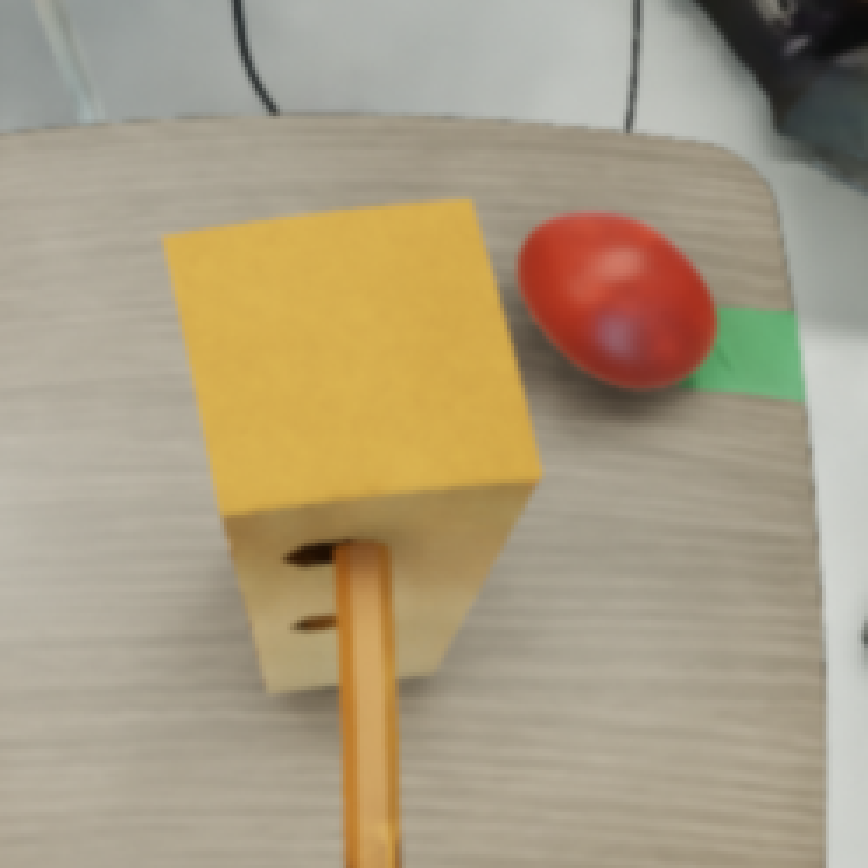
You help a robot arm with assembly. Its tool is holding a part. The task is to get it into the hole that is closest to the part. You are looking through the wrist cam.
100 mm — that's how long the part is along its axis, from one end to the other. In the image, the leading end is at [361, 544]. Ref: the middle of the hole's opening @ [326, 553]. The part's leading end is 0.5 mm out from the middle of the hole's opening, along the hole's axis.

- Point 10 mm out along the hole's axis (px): [339, 623]
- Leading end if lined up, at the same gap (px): [327, 556]
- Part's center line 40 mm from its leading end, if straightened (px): [411, 841]
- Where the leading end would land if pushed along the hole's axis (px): [361, 540]

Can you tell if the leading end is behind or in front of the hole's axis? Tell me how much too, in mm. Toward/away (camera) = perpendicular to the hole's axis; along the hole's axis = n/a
In front, 4.1 mm

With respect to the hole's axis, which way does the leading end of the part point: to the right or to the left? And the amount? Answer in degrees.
Right, 7°

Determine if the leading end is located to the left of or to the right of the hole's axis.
Right

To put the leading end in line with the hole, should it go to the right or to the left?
Left
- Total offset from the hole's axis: 6.3 mm
